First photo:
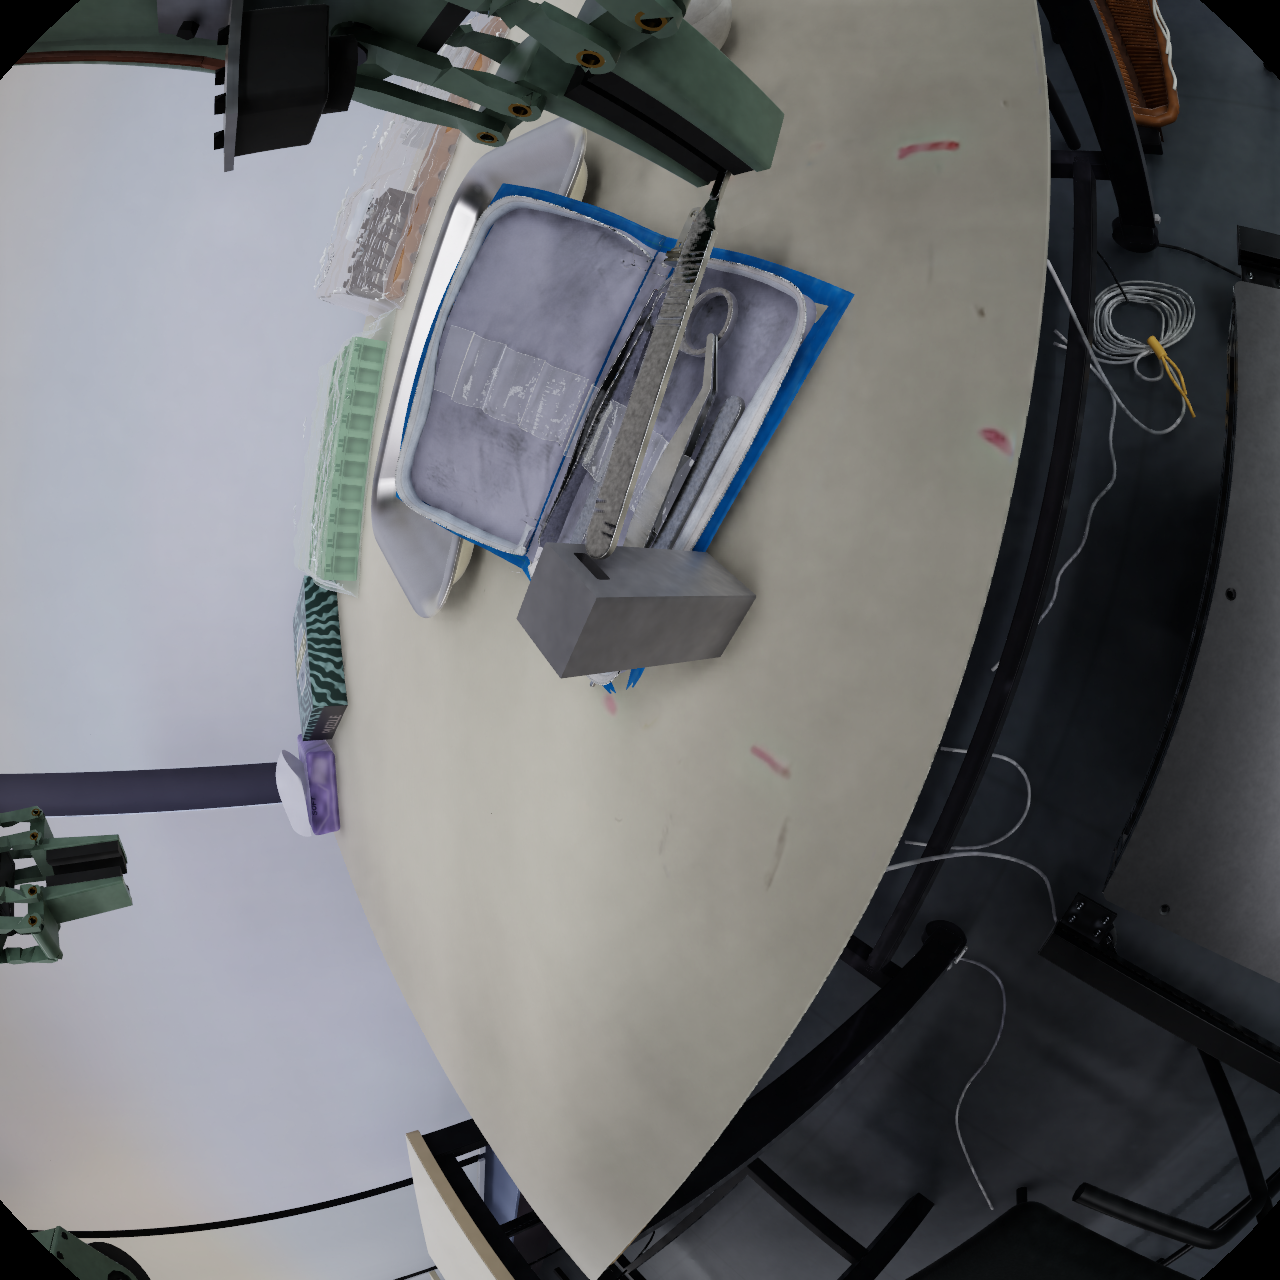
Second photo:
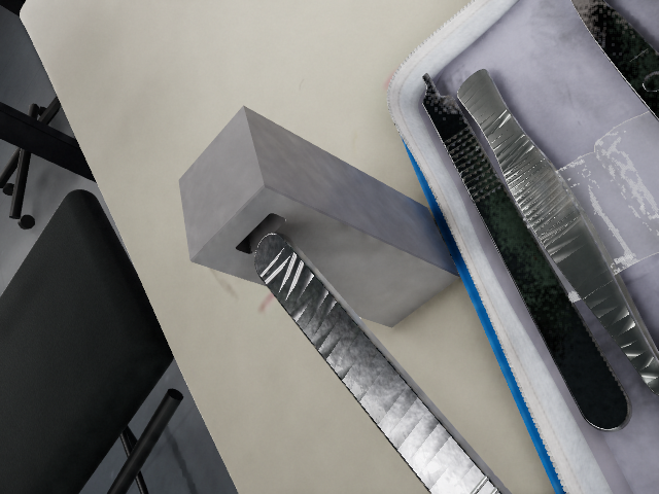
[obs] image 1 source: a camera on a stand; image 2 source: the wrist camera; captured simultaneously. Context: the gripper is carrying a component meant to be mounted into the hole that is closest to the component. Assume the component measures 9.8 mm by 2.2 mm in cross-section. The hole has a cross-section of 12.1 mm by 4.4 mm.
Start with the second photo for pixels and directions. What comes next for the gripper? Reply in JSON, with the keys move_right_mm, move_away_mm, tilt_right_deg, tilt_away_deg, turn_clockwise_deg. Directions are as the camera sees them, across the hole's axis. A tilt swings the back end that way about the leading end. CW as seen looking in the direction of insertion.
{"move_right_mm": 0.1, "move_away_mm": -0.1, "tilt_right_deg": -19, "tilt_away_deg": 7, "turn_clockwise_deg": 2}
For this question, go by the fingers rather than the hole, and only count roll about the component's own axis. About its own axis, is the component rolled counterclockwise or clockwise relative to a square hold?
counterclockwise
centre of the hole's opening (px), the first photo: (591, 565)
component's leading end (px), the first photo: (595, 558)
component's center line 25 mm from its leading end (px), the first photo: (625, 461)
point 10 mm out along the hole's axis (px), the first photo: (606, 531)
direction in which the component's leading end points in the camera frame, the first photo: [-0.30, 0.93, 0.20]
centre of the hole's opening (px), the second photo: (260, 234)
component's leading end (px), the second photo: (262, 243)
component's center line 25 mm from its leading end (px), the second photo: (329, 323)
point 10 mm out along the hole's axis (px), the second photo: (270, 273)
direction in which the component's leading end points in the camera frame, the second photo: [-0.53, -0.56, 0.63]
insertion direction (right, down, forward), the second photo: [-0.25, -0.75, 0.61]
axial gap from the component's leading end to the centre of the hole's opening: 2.2 mm
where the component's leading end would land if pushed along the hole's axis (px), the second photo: (260, 234)
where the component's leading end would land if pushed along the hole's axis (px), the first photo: (592, 566)
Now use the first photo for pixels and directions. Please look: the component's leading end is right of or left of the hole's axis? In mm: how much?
0.1 mm right
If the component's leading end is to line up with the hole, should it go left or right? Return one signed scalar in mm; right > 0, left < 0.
-0.1
